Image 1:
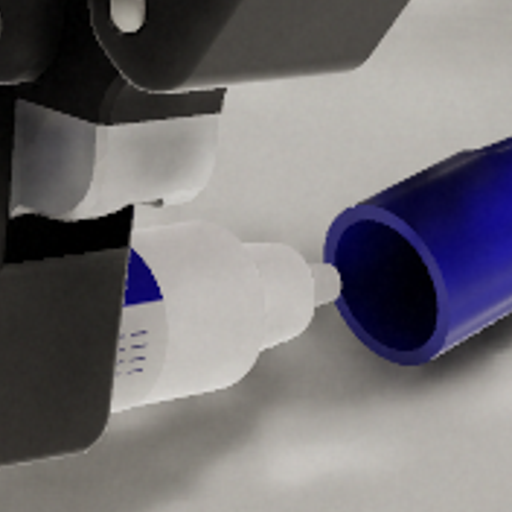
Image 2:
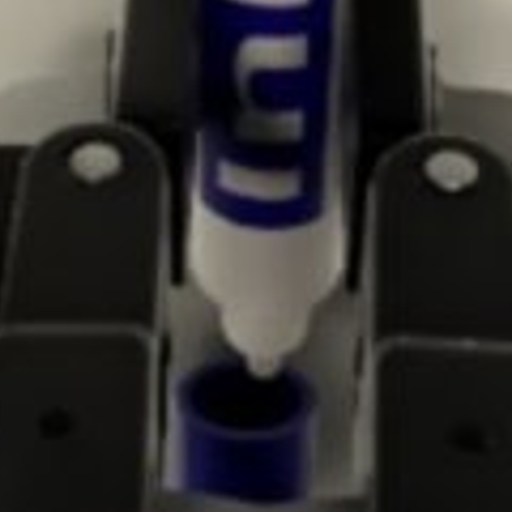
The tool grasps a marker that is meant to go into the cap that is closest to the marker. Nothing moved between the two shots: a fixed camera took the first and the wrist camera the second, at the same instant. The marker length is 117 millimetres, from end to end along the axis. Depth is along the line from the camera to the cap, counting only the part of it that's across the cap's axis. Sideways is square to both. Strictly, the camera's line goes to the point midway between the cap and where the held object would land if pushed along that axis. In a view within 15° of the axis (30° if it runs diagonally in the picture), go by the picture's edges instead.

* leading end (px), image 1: (327, 282)
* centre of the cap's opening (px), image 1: (386, 285)
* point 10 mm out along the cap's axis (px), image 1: (320, 321)
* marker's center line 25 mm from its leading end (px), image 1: (159, 313)
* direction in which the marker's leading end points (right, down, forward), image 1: [0.62, -0.07, 0.78]
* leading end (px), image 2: (263, 365)
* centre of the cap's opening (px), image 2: (246, 396)
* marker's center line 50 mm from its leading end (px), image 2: (274, 56)
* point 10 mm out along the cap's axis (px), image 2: (248, 331)
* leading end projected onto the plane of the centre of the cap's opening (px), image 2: (261, 409)
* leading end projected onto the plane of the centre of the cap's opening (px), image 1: (370, 259)
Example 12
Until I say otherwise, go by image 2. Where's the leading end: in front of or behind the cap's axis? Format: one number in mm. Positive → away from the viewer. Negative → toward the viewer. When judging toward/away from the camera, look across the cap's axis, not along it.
-3
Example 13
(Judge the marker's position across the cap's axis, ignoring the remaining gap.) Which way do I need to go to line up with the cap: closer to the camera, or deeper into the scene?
Deeper into the scene.
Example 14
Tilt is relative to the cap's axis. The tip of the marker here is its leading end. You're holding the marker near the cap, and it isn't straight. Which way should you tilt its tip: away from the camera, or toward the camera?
toward
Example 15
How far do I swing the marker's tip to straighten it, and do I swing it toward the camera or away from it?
15.7°, toward the camera
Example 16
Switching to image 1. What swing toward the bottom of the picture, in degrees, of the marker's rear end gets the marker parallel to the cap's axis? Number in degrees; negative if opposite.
12.6
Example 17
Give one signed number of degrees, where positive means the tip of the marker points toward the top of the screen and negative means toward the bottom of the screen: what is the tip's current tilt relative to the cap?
-12.6
